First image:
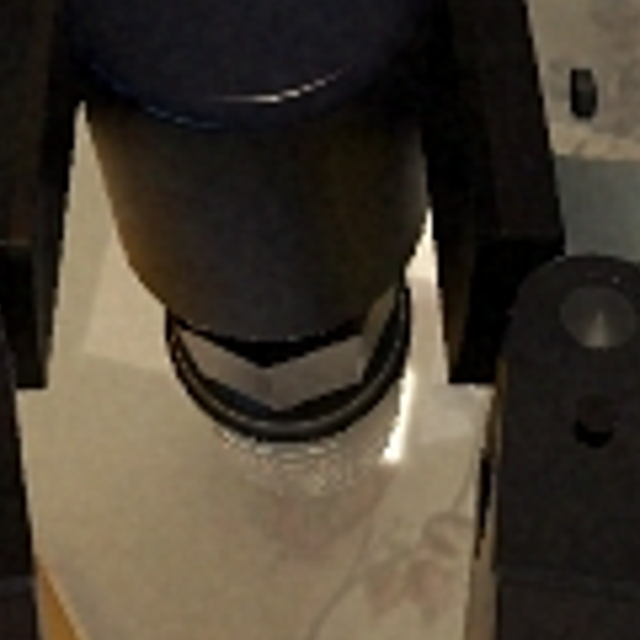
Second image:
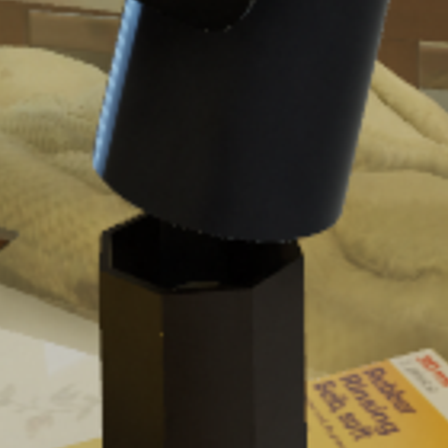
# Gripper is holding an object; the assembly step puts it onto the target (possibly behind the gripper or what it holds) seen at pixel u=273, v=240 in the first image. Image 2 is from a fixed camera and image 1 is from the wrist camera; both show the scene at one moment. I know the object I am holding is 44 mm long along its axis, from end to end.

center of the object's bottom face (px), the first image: (272, 193)
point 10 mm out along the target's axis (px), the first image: (269, 218)
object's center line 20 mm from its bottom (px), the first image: (260, 96)
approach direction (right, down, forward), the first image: [0.01, 0.41, 0.91]
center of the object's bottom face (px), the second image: (217, 175)
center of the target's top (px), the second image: (198, 243)
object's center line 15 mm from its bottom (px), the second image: (240, 68)
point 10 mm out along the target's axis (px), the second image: (196, 170)
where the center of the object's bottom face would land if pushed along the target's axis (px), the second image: (218, 245)
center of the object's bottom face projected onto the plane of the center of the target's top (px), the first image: (276, 215)
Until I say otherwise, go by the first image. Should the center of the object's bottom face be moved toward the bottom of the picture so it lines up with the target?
yes
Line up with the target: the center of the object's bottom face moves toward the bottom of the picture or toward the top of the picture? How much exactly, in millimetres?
3.0 mm down
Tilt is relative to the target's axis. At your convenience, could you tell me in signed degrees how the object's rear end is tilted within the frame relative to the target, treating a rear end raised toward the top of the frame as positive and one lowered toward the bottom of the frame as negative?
+13°
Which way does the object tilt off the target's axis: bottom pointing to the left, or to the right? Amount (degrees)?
1 degree right
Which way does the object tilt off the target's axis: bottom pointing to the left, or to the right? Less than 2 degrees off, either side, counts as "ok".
ok
